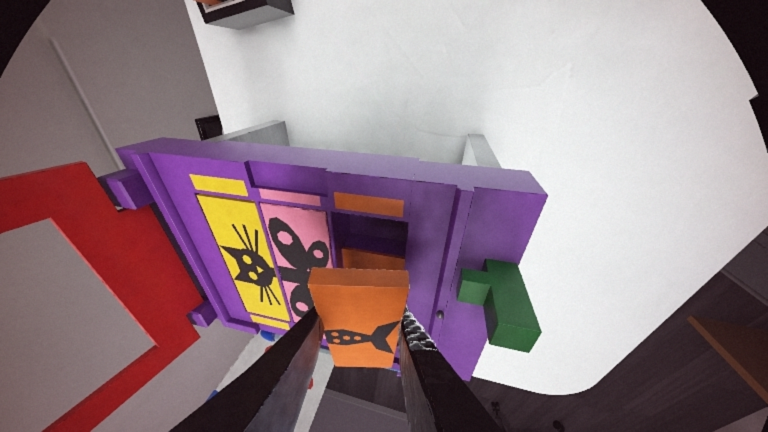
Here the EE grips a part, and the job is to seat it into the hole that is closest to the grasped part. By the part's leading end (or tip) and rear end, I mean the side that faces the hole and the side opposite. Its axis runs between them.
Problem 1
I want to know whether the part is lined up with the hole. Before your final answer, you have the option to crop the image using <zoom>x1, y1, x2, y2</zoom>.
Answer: <zoom>200, 72, 560, 432</zoom>
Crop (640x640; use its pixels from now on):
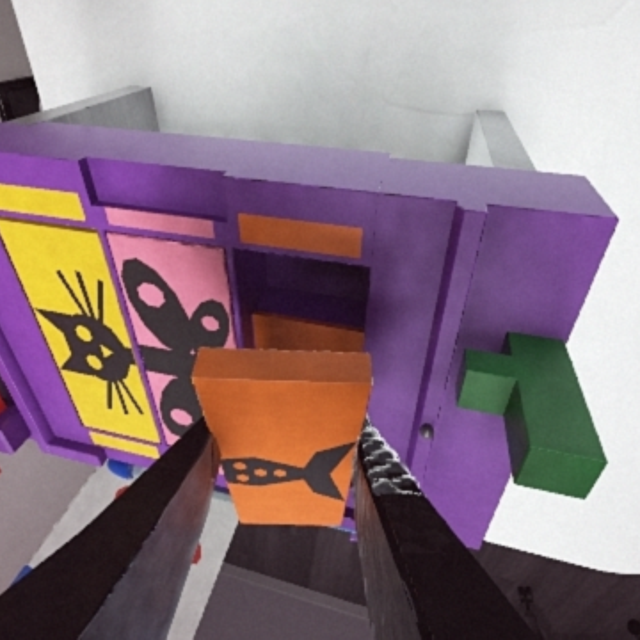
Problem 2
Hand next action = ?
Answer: Tilt the part's rear end 15° to the left and 9° toward the viewer, pivoting on its leading end. Turn it 3° anticlockwise, as seen from its rear end. Shift the part 2.1 mm to the left and 2.6 mm toward the viewer. Then guide it straight in.
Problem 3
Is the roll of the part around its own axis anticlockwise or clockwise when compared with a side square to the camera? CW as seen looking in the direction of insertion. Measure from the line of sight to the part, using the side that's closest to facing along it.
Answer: anticlockwise
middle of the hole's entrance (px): (301,389)
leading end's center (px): (289,446)
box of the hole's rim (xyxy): [230, 247, 371, 490]
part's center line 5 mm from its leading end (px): (288,465)
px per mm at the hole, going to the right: 3.3
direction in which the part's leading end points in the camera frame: [0.01, -0.69, 0.73]
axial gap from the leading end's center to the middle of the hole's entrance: 17.1 mm
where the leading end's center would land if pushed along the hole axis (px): (306,396)
